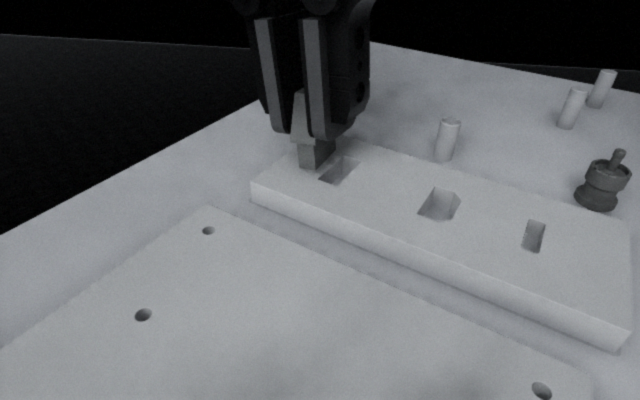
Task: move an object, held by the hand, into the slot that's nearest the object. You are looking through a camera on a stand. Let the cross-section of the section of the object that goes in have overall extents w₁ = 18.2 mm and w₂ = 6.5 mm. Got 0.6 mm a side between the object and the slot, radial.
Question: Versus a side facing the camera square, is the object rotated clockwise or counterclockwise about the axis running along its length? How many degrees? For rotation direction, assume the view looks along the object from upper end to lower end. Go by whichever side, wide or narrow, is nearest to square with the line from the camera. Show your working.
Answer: Across its lower end, its midline runs from (310,157) to (326,159)
Square to the camera, that would run from (309,159) to (327,157)
So it's rolled about 27° clockwise
Answer: clockwise, 27°
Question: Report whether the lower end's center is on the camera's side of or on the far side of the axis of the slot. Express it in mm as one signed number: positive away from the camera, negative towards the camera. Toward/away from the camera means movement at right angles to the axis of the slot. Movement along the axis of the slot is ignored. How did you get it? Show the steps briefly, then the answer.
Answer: Lower end at (318,158), slot at (340,169)
Gap along the axis ≈ 1.6 mm
Pushed straight in, it lands at (318,162)
Its miss has a component of 6.1 px away from the camera
Scale that way ≈ 1.45 px/mm
Offset = 6.1 / 1.45 = 4.2 mm
Answer: +4.2
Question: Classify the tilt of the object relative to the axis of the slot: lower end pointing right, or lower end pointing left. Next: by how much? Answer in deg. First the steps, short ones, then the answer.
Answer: Lower end at (318,158)
10 mm back along its center line: (316,133)
If it were straight, that would be at (319,134)
The difference has a component of 3.1 px left
At about 2.83 px/mm, that's 3.1 / 2.83 = 1.1 mm
Its upper end leans asin(1.1 / 10) = 6° that way, so its lower end points right
Answer: right, 6°
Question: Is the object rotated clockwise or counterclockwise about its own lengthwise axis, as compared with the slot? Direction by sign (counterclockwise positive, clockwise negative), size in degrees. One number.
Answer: +6
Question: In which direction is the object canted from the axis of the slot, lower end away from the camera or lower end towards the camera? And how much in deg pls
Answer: towards, 5°
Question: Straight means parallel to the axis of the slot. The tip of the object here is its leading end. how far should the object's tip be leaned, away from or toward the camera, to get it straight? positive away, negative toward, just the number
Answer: +5°
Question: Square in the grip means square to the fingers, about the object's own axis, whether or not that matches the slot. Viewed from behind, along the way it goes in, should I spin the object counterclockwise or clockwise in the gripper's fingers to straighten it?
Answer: clockwise
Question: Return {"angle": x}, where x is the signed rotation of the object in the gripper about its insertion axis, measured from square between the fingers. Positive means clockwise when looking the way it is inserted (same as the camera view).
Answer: {"angle": -6}
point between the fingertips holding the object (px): (313,108)
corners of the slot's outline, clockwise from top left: (317,178), (343,155), (361,161), (336,185)
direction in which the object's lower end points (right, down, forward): [0.07, 0.85, 0.52]
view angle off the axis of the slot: 58°
